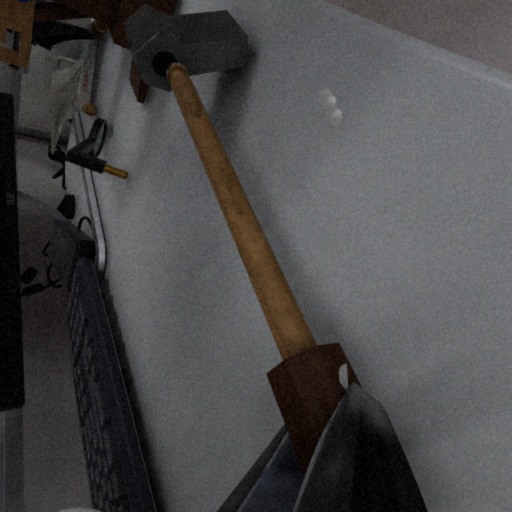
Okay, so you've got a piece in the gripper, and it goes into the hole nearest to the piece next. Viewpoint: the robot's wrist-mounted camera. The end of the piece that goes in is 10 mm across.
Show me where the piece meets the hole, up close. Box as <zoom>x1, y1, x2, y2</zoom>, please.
<zoom>110, 10, 210, 110</zoom>
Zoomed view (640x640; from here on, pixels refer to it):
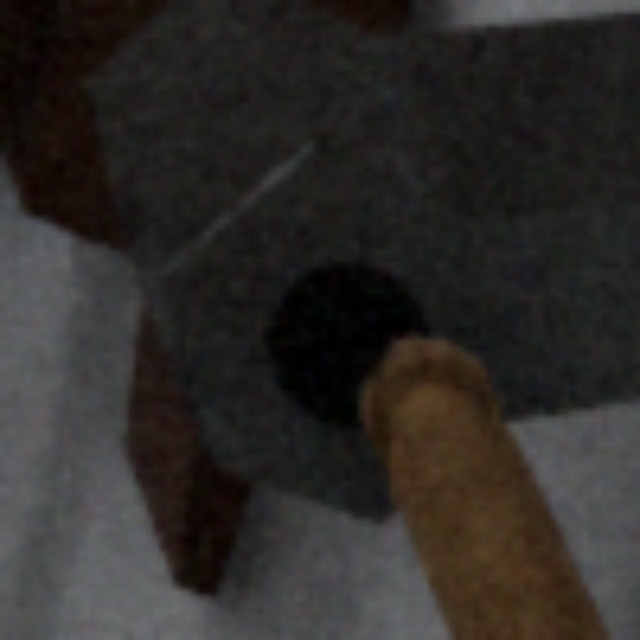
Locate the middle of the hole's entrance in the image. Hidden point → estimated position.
[351, 349]
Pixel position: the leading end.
[413, 374]
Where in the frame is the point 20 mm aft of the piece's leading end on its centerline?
[476, 516]
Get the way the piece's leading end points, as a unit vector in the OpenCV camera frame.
[-0.35, -0.79, 0.51]
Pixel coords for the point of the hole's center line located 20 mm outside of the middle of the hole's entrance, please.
[413, 480]
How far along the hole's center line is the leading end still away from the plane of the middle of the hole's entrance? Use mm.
9.3 mm
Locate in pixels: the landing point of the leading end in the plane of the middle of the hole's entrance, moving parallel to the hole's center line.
[384, 316]
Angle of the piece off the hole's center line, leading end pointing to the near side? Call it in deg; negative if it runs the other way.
0
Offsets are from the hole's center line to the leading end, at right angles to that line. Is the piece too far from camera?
No
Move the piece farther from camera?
Yes
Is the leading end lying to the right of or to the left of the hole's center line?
right
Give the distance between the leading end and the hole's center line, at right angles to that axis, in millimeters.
3.7
